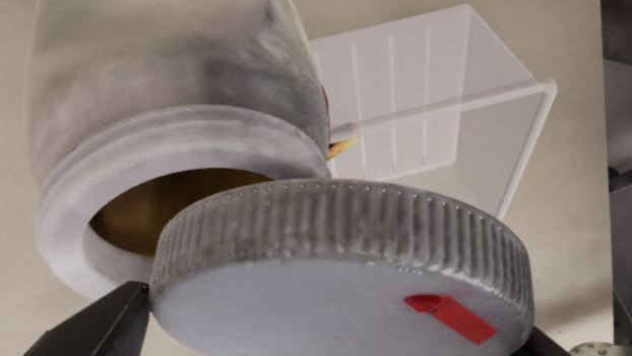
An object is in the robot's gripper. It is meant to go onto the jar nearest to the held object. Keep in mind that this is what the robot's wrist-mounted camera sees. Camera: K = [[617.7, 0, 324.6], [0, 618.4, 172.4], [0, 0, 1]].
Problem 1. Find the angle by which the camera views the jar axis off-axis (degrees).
56

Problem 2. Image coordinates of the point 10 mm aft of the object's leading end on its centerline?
(337, 341)

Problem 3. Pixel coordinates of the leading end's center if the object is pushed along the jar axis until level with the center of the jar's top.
(322, 202)

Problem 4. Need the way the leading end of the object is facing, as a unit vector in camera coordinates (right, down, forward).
[0.06, -0.85, 0.53]

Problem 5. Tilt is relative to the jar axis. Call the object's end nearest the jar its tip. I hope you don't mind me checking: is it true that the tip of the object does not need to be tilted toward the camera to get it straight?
Yes

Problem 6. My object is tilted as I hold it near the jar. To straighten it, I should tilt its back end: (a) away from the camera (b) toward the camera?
b

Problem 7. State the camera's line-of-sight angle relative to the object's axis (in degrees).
67

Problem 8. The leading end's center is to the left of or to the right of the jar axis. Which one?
right

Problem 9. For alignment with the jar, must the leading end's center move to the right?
no

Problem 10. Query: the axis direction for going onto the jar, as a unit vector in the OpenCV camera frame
[-0.23, -0.76, 0.61]

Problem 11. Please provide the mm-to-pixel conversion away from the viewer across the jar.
3.7

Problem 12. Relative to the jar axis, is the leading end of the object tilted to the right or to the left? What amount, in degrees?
17° right

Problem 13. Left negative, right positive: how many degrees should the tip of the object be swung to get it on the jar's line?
-17°

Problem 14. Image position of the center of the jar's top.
(196, 242)

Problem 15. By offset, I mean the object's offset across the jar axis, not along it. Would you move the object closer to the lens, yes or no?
No
